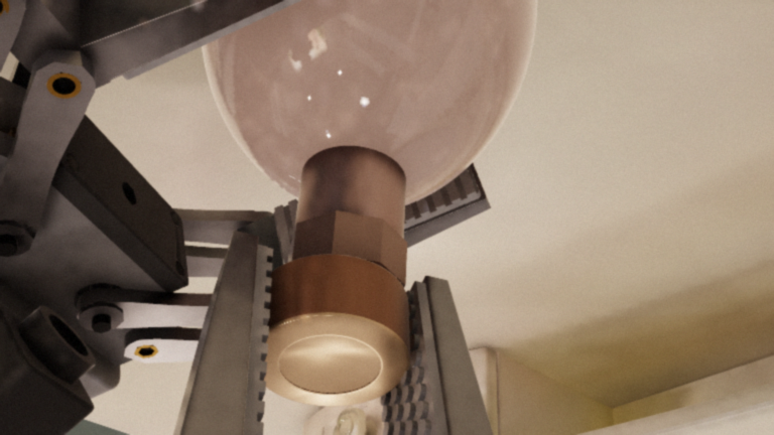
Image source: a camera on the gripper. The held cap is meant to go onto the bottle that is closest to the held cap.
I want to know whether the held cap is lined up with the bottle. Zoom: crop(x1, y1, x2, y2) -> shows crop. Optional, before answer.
crop(200, 215, 420, 435)
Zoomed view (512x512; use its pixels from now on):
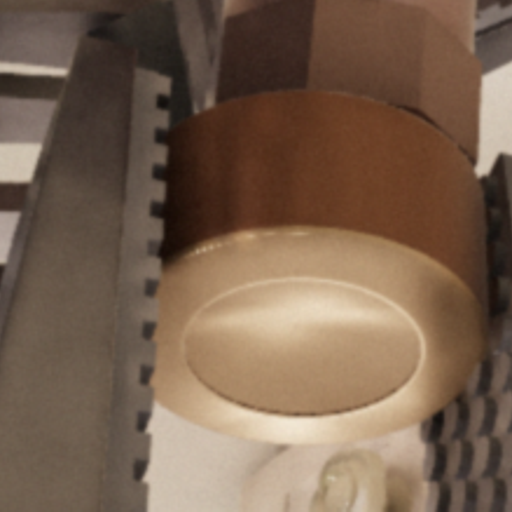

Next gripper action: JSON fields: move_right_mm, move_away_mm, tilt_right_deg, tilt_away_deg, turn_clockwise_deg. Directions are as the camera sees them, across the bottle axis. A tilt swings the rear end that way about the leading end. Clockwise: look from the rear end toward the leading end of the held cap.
{"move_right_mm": 1.9, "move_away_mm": -0.1, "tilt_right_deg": -3, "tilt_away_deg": 8, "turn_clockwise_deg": 0}
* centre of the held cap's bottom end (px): x=307, y=202
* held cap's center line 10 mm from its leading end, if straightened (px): x=297, y=311
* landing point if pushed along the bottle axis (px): x=311, y=167
